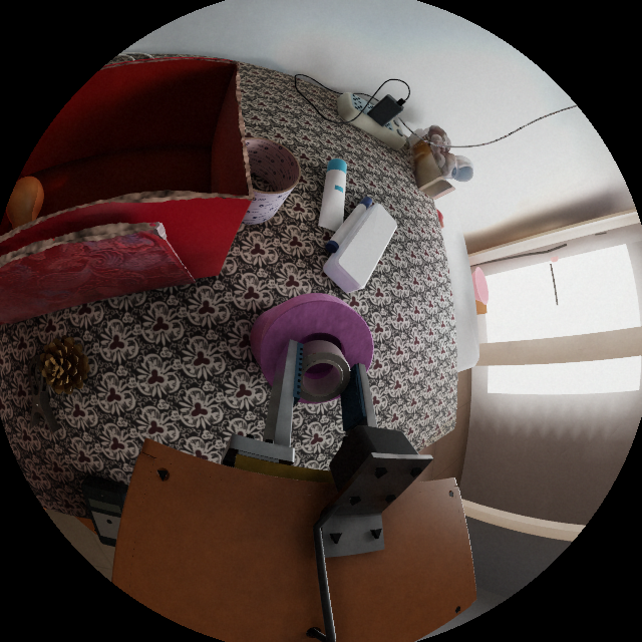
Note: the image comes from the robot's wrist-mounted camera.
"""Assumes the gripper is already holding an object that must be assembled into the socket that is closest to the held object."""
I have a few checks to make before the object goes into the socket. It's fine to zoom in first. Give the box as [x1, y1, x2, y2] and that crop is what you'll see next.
[270, 310, 380, 420]
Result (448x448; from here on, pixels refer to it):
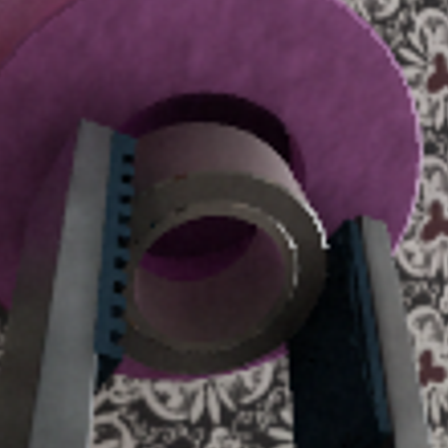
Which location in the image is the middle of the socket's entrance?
(199, 195)
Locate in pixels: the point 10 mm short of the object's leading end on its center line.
(200, 253)
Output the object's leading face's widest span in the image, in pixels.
223
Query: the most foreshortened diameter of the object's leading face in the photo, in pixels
189
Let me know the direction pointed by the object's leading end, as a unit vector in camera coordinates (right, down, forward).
[-0.18, -0.32, 0.93]
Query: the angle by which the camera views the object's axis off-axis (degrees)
31
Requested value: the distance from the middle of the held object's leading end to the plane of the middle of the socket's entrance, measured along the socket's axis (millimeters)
4.6
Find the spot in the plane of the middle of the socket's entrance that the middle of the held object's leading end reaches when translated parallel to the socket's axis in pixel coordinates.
(186, 211)
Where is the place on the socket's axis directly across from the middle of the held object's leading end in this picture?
(203, 207)
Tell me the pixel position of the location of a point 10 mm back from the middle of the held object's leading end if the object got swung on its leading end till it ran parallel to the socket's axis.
(200, 252)
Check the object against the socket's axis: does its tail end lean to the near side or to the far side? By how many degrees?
0°
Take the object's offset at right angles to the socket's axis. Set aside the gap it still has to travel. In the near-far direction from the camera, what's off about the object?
It's too far from the camera.
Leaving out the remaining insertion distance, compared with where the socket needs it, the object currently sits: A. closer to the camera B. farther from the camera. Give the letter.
B
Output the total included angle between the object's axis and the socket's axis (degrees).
0
